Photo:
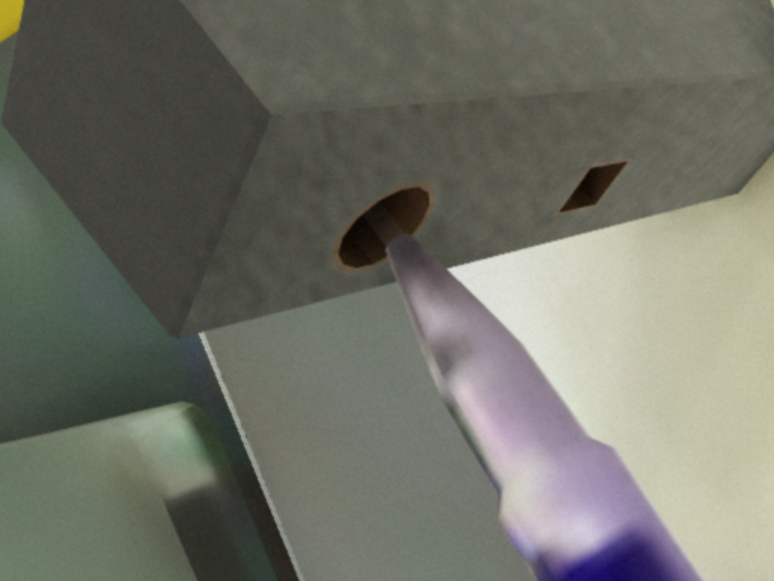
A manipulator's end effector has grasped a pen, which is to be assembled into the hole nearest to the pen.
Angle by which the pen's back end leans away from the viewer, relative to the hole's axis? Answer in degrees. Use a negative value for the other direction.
-5.3
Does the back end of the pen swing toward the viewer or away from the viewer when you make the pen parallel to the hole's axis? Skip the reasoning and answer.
Away
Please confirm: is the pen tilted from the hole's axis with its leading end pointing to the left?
No
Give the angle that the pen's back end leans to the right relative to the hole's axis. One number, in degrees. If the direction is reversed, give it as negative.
-4.4
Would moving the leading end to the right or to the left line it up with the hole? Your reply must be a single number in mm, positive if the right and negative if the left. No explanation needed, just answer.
0
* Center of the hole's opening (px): (386, 228)
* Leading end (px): (398, 244)
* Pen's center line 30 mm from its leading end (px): (584, 521)
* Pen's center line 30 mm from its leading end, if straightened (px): (609, 509)
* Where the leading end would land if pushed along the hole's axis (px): (385, 228)
